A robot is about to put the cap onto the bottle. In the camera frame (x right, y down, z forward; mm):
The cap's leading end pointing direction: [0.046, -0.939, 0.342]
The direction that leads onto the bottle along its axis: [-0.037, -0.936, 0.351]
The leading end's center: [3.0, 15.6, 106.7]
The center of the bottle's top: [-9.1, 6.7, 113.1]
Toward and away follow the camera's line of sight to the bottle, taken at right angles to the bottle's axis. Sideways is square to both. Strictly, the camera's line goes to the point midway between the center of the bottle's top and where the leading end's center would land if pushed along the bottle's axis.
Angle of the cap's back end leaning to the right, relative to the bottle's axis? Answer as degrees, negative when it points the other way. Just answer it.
-5

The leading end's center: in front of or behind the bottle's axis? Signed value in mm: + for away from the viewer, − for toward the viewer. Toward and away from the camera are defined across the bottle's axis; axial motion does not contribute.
-3

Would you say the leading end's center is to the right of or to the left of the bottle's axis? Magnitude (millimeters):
right, 12 mm

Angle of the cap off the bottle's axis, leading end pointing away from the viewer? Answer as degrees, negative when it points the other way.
-1
